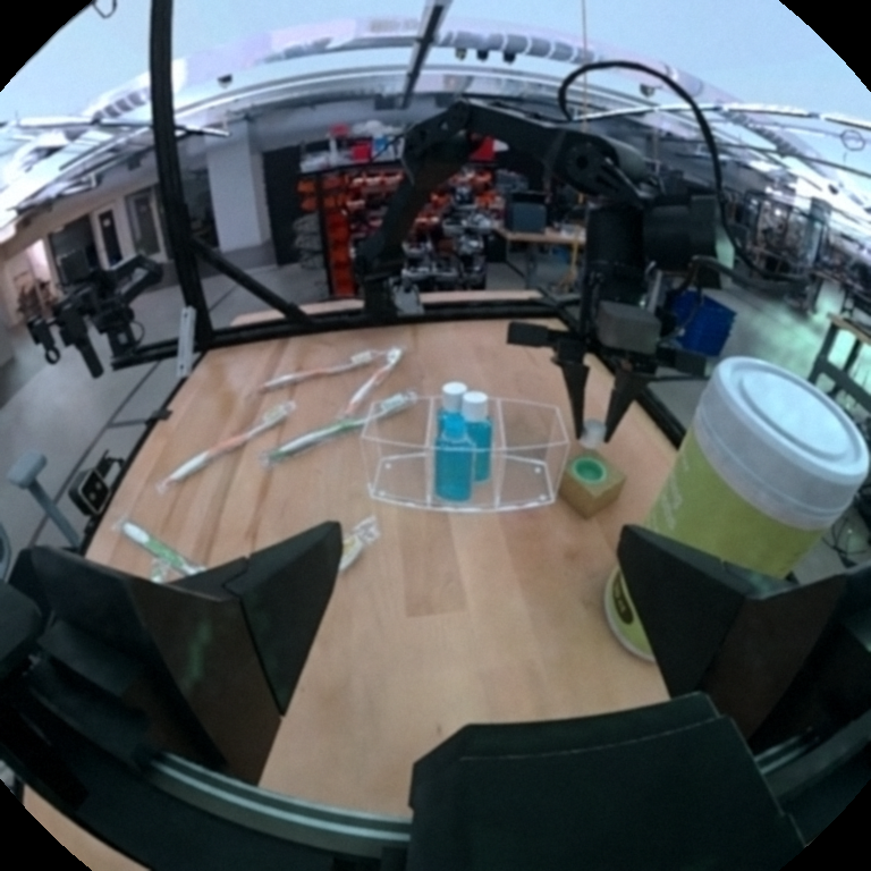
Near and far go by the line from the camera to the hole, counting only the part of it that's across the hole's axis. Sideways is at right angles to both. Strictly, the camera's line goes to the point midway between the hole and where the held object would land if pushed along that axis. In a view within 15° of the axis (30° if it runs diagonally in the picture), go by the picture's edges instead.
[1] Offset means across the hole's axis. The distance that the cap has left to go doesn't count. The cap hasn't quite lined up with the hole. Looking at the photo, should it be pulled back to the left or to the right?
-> It should be pulled back to the right.

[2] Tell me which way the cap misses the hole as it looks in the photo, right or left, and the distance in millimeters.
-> Left, 7.7 millimeters

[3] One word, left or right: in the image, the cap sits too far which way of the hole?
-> left

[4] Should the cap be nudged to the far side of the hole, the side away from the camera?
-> No

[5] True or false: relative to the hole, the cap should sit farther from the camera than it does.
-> False
